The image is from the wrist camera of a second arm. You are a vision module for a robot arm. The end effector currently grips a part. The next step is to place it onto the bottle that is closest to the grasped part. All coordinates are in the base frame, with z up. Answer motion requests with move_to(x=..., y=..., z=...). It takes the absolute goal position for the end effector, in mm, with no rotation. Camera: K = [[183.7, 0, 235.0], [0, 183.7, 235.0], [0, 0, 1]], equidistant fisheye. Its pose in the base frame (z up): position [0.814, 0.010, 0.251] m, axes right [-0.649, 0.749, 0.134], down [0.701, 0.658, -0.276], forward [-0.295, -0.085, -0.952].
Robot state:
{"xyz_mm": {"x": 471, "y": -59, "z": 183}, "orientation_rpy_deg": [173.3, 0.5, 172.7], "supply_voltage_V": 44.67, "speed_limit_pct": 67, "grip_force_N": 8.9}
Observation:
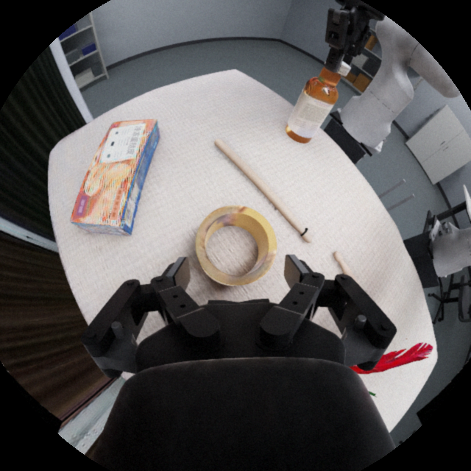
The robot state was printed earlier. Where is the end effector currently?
{"x": 471, "y": -59, "z": 183}
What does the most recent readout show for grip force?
8.9 N
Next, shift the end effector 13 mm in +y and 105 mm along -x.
move_to(x=366, y=-46, z=183)
